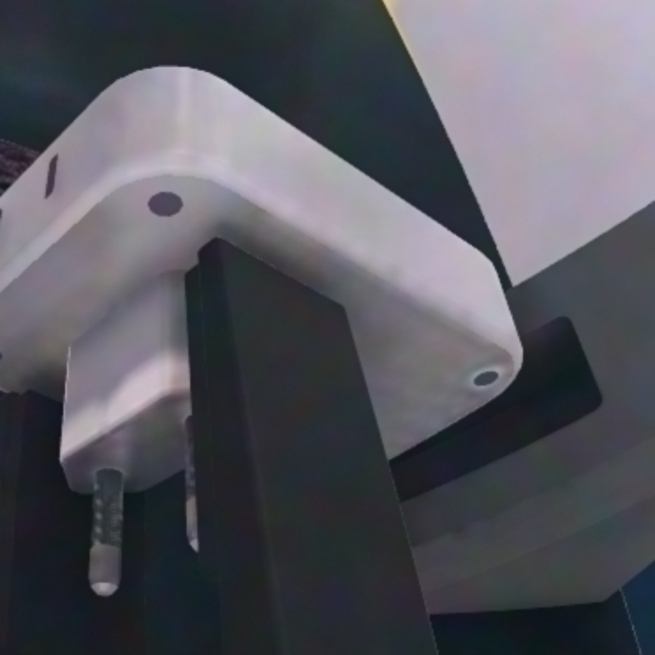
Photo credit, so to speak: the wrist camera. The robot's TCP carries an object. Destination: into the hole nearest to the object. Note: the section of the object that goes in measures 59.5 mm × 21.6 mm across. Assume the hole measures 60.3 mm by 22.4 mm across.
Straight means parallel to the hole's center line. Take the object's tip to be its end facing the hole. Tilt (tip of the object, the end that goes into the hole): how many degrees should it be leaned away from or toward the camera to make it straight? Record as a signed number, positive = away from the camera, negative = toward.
11°
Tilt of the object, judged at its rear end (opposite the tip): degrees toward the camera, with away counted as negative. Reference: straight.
-11°
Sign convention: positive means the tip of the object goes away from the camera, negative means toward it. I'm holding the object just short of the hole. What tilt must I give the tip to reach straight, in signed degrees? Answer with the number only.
11
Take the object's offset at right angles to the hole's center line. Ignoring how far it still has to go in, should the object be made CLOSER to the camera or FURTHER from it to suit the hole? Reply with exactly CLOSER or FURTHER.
CLOSER
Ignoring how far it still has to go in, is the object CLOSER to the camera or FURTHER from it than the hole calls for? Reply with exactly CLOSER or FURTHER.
FURTHER
